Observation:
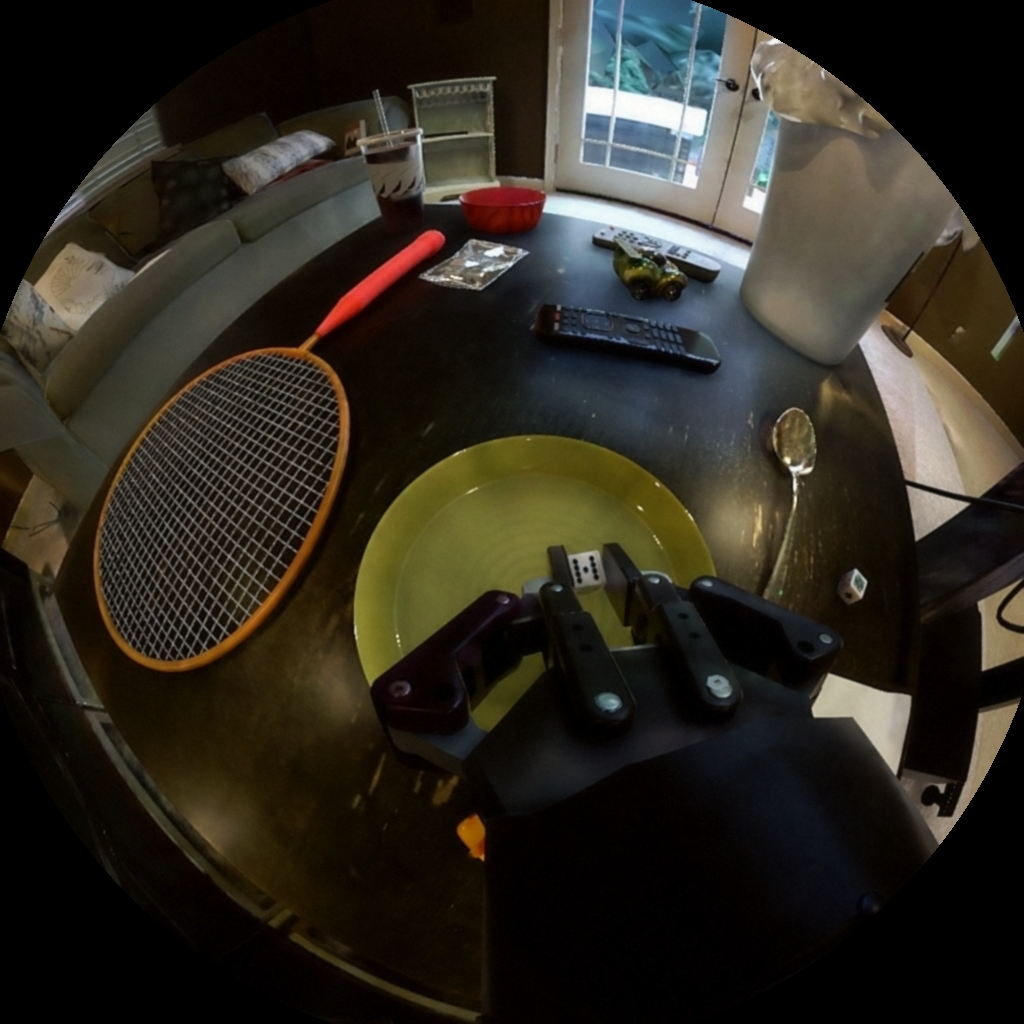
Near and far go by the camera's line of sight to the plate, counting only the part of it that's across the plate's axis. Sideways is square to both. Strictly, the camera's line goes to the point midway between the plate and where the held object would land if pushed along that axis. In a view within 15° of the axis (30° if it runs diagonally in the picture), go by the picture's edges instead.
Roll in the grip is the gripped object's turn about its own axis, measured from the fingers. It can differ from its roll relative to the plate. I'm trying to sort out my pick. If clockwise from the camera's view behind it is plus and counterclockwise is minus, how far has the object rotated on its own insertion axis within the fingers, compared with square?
-8.2°
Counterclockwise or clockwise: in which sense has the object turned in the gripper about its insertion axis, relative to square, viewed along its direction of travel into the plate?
Counterclockwise
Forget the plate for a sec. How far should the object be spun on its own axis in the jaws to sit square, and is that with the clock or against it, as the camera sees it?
8.2 degrees with the clock
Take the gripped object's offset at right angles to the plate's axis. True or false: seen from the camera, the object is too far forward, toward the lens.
False
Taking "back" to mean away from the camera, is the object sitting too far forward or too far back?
too far back
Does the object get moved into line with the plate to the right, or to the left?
left
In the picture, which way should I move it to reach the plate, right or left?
left
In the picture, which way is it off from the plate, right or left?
right
